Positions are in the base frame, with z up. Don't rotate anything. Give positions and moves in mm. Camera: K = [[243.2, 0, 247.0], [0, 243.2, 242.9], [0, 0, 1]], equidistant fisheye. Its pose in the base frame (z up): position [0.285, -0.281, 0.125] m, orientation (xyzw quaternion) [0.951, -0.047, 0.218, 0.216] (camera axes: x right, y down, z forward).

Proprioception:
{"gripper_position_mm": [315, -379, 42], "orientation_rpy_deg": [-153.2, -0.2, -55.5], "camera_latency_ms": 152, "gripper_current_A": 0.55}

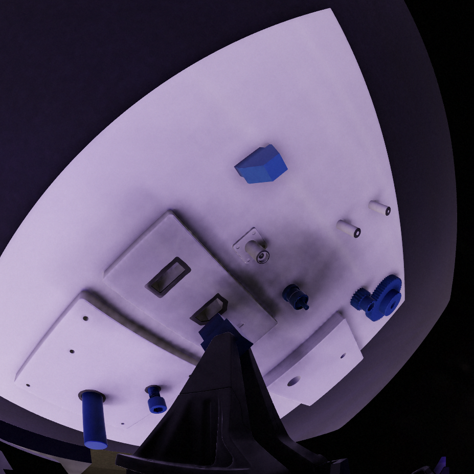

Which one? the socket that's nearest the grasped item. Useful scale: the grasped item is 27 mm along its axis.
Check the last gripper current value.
0.55 A
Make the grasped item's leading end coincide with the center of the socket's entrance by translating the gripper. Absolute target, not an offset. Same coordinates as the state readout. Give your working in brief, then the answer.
Now at [315, -379, 42]
Move by [3, 3, -8]
x: 315 + 3 = 318
y: -379 + 3 = -376
z: 42 - 8 = 34
=> [318, -376, 34]
